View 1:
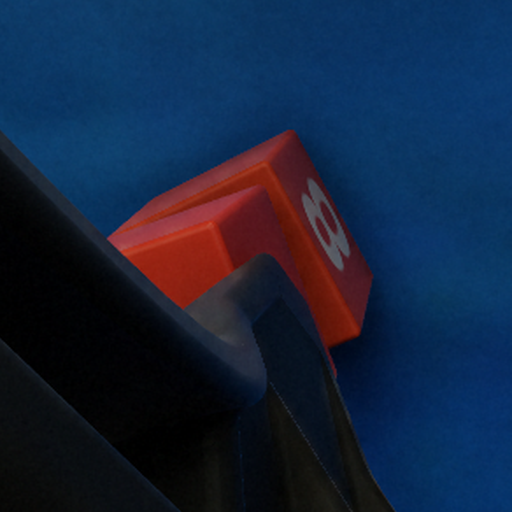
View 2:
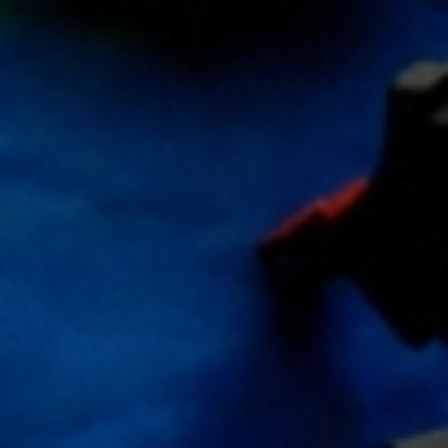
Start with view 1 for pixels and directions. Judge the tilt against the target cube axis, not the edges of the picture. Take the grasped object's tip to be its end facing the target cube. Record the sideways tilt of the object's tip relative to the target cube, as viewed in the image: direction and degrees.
Right, 2.6°

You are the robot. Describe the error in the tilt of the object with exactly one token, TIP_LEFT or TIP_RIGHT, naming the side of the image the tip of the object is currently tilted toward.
TIP_RIGHT

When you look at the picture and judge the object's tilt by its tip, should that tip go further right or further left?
The tip should go further left.

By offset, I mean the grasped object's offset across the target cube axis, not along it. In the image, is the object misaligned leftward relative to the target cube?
Yes

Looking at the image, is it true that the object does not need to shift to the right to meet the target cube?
No

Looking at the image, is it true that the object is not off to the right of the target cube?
Yes

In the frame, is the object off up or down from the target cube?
down

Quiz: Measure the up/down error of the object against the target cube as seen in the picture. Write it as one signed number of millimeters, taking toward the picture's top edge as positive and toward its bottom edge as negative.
-2 mm

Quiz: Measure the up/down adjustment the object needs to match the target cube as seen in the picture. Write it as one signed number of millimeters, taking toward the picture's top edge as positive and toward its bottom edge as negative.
+2 mm

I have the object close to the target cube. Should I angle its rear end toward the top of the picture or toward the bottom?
Bottom

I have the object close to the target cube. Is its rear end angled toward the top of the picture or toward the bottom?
Top

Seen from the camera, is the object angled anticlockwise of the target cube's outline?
No
